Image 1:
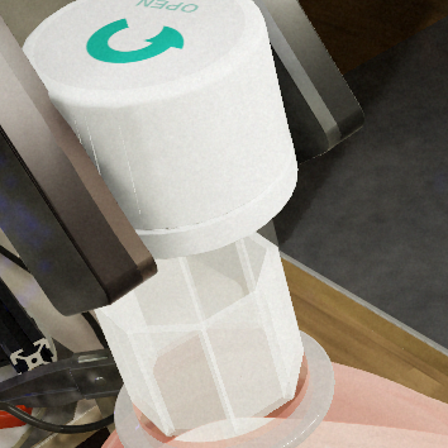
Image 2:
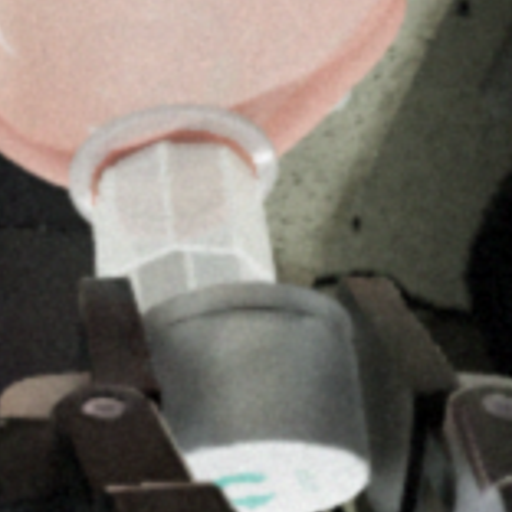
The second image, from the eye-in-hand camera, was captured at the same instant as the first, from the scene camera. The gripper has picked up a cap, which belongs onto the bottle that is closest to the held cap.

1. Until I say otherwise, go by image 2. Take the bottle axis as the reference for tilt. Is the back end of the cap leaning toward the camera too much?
No
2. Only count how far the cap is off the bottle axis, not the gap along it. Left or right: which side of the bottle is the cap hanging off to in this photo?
right
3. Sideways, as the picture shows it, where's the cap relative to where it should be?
Too far right
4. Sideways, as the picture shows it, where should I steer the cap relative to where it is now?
Further left
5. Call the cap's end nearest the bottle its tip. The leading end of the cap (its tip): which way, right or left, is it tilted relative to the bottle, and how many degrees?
Right, 2°
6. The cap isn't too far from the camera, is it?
No, it isn't.
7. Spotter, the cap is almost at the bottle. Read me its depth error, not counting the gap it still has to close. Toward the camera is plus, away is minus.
+2.4 mm
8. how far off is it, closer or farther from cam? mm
closer, 2.4 mm
